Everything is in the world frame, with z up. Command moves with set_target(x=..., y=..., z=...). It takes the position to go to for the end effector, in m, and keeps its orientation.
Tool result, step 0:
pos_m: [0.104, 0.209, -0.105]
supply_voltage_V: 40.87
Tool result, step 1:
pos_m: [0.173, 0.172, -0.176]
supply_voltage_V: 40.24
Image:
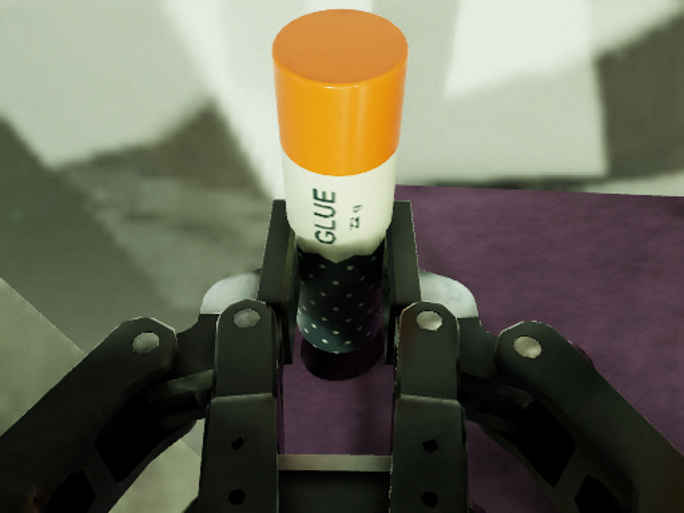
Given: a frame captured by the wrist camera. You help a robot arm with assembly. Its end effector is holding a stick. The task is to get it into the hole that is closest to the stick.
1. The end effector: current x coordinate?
0.173

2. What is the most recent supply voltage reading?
40.24 V
